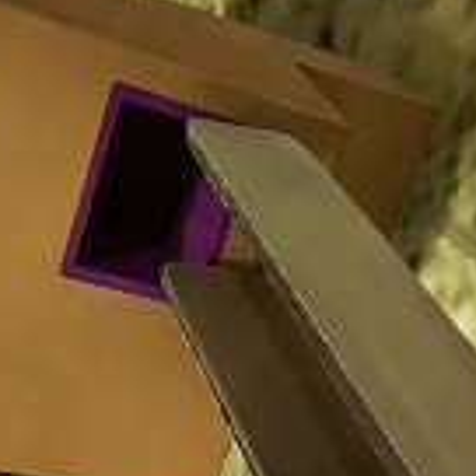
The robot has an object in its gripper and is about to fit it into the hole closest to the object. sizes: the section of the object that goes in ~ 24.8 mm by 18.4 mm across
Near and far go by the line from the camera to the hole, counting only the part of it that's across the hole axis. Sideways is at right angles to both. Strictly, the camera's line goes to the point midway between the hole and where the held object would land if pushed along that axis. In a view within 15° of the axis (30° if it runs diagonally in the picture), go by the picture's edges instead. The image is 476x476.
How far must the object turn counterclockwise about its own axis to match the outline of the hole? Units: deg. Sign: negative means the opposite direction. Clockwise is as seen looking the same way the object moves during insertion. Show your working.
Across its leading end, its midline runs from (172, 198) to (276, 213)
Matched to the hole, that would run from (174, 190) to (274, 220)
So it's rolled about 8° counterclockwise
=> -8

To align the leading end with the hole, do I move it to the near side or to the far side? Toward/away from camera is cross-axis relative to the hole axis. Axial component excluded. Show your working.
Leading end at (225, 205), hole at (160, 203)
Gap along the axis ≈ 4.1 mm
Pushed straight in, it lands at (219, 195)
Its miss has a component of 22.0 px to the far side
Scale that way ≈ 6.36 px/mm
Offset = 22.0 / 6.36 = 3.5 mm
=> near side

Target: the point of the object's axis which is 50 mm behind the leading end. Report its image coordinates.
(320, 354)

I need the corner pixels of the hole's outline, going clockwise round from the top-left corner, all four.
(121, 99), (248, 141), (195, 296), (73, 264)

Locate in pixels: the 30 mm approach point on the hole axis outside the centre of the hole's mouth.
(203, 285)

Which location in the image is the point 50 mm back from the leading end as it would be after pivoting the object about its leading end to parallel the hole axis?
(319, 356)

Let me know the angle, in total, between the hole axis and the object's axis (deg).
0°
